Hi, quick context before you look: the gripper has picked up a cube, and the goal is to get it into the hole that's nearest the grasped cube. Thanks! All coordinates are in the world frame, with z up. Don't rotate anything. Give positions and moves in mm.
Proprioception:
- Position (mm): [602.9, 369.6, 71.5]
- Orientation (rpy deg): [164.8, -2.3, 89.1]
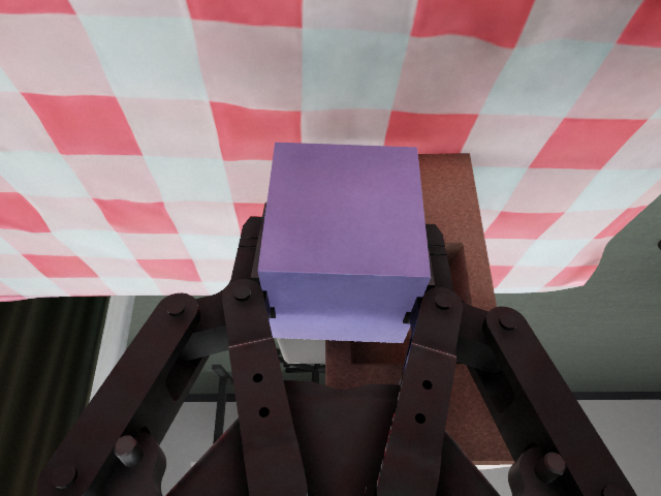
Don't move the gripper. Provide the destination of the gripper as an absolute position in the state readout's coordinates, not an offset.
[602.9, 369.6, 71.5]
